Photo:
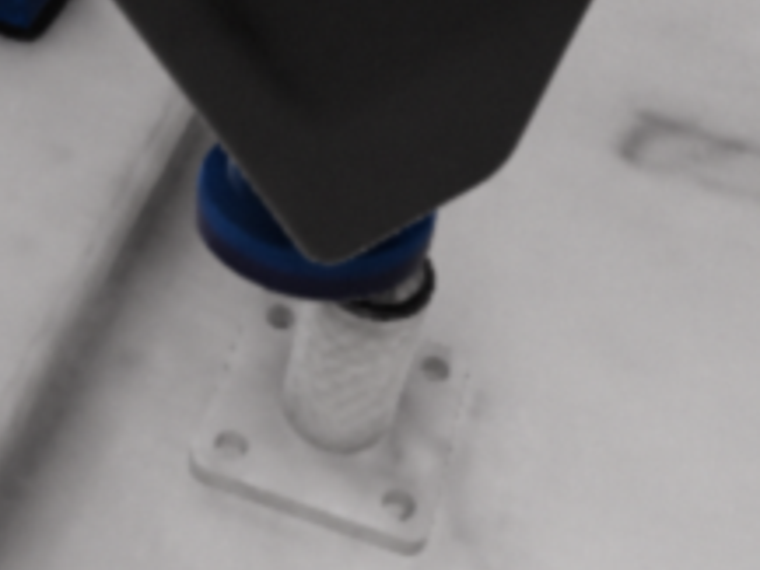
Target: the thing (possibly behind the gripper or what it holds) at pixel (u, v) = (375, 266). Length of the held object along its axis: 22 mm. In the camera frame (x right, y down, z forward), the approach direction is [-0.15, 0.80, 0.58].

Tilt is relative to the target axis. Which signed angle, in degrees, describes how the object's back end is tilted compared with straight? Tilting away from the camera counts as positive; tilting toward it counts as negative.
+7.7°

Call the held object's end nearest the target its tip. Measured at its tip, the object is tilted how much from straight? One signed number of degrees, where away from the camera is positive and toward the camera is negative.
-7.7°

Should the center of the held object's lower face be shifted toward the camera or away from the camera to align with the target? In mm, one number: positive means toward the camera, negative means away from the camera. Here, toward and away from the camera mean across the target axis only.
-6.8

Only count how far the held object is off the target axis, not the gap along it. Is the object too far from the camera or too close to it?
Too close to the camera, by 6.8 mm.

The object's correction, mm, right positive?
4.6 mm

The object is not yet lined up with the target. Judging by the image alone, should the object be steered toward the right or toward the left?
Toward the right

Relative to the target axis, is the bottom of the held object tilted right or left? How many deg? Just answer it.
right, 3.5°

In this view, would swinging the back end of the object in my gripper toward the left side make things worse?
Yes
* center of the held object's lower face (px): (312, 225)
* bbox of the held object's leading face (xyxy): [193, 154, 429, 306]
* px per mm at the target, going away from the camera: 11.0
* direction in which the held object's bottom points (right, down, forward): [-0.12, 0.88, 0.46]
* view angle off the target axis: 43.3°
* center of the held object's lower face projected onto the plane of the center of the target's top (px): (288, 322)
